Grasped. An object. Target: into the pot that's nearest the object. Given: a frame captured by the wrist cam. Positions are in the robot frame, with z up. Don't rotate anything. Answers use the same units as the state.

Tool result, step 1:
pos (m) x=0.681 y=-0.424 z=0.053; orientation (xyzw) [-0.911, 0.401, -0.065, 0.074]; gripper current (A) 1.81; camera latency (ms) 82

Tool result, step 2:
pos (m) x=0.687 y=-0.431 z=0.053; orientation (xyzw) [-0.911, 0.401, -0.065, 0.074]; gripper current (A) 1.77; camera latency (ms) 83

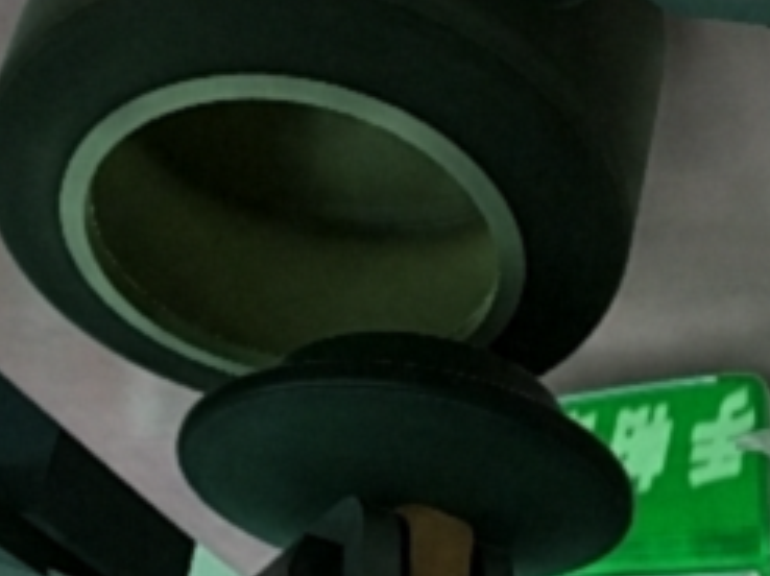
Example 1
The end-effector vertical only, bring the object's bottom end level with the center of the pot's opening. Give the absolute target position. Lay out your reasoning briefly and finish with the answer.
Now at x=0.687 y=-0.431 z=0.053
Move by x=0.000 y=0.000 z=-0.010
x: 0.687 + 0.000 = 0.687
y: -0.431 + 0.000 = -0.431
z: 0.053 - 0.010 = 0.043
So: x=0.687 y=-0.431 z=0.043
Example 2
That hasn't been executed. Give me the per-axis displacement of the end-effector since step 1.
x=0.006 y=-0.007 z=0.000
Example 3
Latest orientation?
[-0.911, 0.401, -0.065, 0.074]
